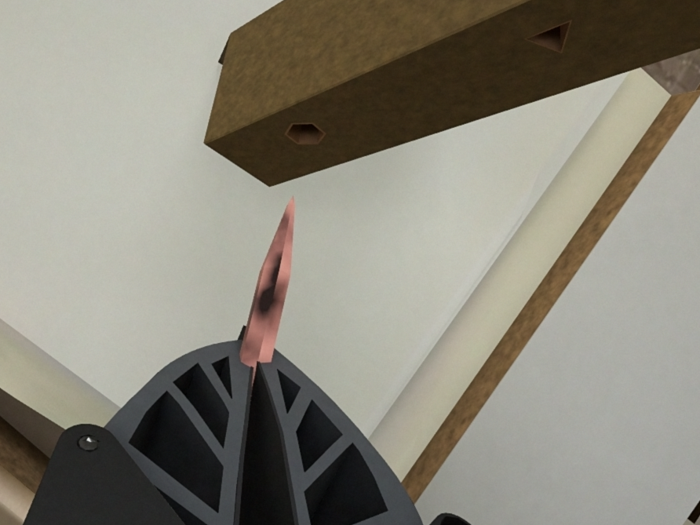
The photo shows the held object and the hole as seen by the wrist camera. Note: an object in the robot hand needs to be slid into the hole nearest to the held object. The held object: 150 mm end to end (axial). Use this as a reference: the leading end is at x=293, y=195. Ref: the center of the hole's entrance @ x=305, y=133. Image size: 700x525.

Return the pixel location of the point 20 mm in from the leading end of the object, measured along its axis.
x=274, y=273
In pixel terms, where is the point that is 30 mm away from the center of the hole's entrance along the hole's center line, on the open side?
x=286, y=242
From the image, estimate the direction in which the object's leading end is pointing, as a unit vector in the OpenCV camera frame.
[0.23, -0.91, 0.35]
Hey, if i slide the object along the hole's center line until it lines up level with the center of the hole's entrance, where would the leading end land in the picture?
x=304, y=128
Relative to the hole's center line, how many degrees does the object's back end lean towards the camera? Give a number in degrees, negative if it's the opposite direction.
-1
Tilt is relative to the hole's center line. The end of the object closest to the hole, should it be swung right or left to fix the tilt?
It should be swung left.
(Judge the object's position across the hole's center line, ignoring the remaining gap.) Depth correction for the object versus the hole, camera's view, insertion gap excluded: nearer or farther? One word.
farther
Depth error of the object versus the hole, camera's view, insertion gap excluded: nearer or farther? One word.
nearer
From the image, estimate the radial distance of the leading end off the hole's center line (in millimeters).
2.2
